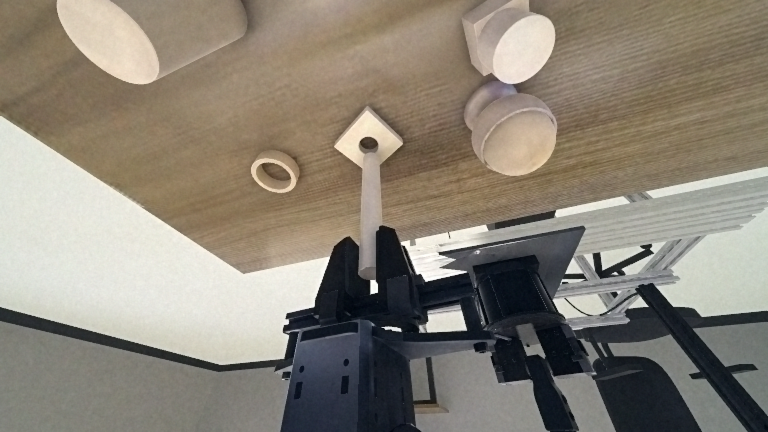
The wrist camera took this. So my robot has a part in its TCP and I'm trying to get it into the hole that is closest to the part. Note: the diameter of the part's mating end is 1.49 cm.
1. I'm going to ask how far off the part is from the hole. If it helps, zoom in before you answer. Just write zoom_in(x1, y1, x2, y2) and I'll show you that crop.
zoom_in(330, 100, 430, 200)
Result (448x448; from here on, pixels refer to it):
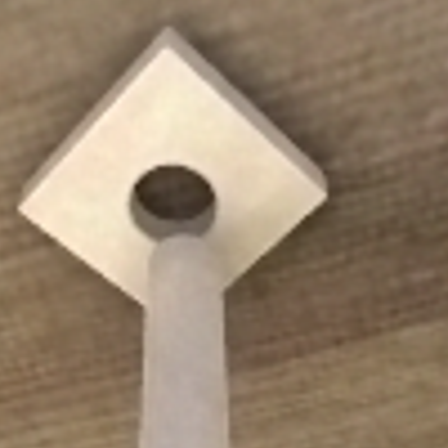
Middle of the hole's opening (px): [173, 206]
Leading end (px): [184, 266]
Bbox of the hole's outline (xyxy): [130, 165, 216, 244]
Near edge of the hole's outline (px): [175, 165]
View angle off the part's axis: 33°
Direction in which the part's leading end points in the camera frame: [-0.03, -0.72, 0.69]
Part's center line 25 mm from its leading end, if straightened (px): [180, 341]
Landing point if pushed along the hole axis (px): [184, 254]
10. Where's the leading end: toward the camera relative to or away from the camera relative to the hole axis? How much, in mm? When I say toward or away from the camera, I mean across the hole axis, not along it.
10.7 mm away
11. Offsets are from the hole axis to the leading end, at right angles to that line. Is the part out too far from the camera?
Yes
